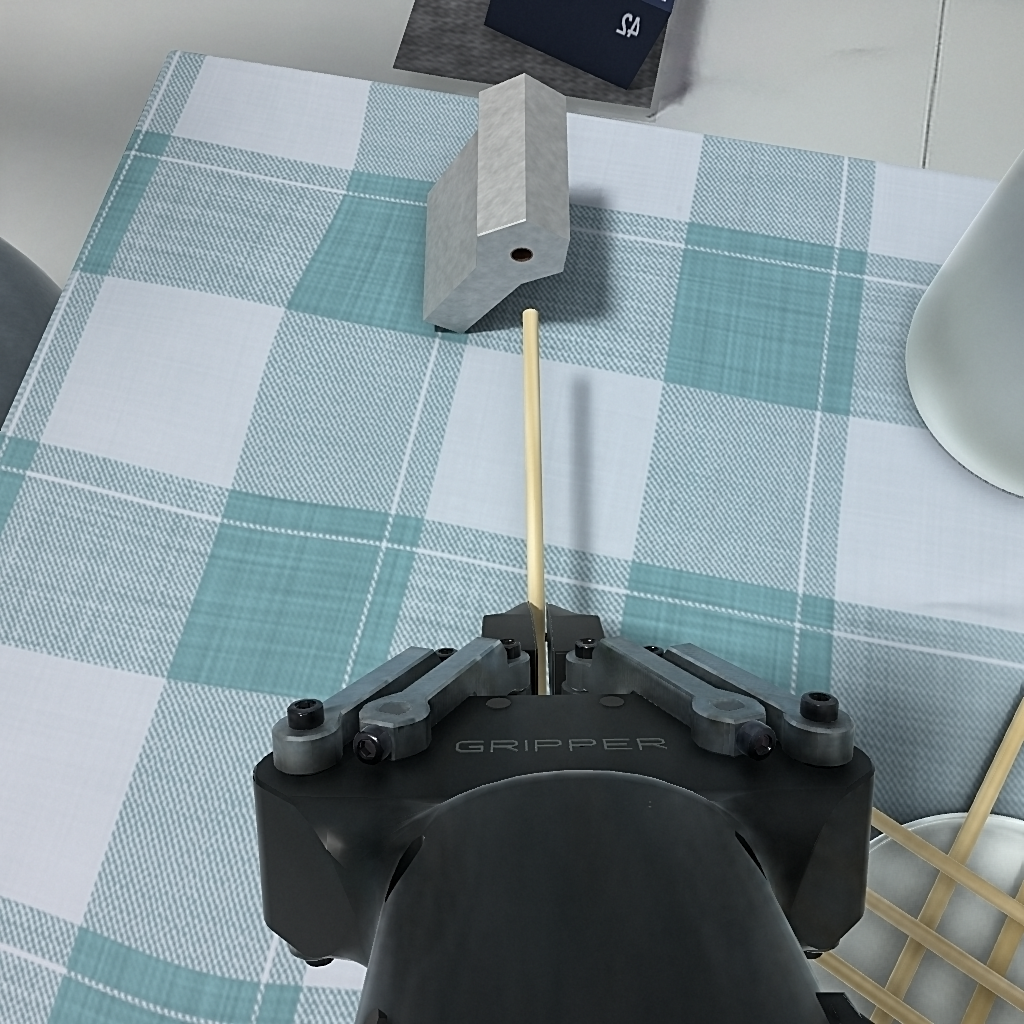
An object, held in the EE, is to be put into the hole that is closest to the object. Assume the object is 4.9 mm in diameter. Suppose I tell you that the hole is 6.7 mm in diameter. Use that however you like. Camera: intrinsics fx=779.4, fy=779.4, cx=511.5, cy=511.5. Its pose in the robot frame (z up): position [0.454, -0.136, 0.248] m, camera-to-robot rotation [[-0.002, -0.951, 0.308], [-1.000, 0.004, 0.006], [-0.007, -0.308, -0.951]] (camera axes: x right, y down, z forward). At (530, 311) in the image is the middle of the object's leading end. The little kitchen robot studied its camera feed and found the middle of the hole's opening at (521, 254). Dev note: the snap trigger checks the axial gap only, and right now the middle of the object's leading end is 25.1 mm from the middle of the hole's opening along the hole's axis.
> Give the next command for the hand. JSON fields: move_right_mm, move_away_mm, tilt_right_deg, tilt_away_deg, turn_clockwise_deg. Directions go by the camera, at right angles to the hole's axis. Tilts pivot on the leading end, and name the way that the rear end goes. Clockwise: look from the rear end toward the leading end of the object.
{"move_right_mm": -2.7, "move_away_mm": 4.7, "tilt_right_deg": -1, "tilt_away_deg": -5, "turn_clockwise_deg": 0}

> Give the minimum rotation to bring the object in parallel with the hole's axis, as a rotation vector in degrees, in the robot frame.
[0, 5, -1]

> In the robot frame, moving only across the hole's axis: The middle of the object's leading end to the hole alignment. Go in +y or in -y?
+y

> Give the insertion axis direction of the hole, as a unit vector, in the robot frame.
[1.00, 0.00, 0.00]

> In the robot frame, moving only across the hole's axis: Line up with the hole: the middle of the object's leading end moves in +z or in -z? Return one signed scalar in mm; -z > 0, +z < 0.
4.7

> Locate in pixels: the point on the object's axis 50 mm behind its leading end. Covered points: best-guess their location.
(533, 460)

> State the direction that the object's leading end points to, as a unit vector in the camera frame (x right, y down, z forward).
[-0.01, -0.97, 0.23]

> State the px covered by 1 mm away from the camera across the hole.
1.8

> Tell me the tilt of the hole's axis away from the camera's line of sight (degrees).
54°

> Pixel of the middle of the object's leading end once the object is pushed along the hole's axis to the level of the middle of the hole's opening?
(529, 245)

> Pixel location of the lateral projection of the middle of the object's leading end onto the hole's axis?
(522, 319)
